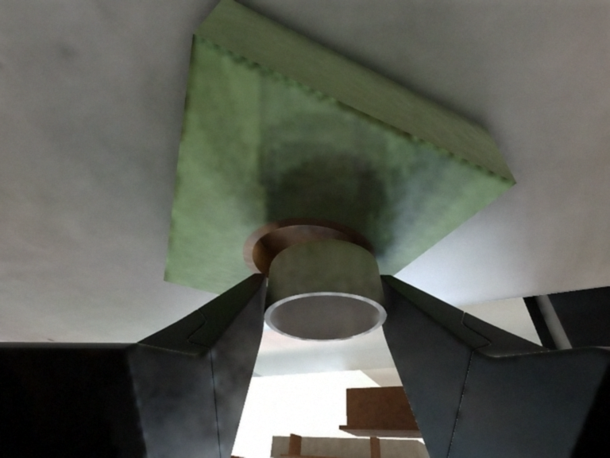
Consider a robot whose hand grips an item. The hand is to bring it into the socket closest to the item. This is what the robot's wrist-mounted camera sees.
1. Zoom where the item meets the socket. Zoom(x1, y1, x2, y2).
zoom(180, 140, 440, 400)
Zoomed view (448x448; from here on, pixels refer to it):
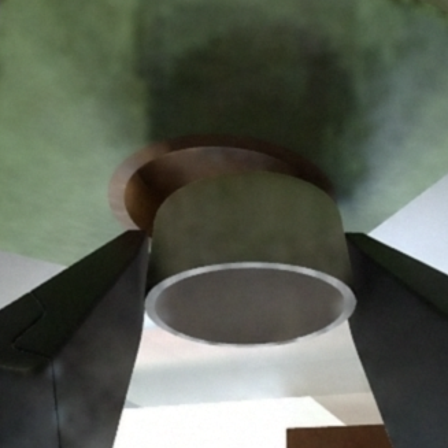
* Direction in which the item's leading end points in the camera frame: [0.02, -0.78, 0.62]
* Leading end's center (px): (247, 220)
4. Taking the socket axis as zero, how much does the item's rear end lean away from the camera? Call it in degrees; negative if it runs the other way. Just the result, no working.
+1
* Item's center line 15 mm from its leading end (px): (248, 289)
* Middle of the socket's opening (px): (221, 211)
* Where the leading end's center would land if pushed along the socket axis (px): (247, 212)
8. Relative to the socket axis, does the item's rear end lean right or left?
Right
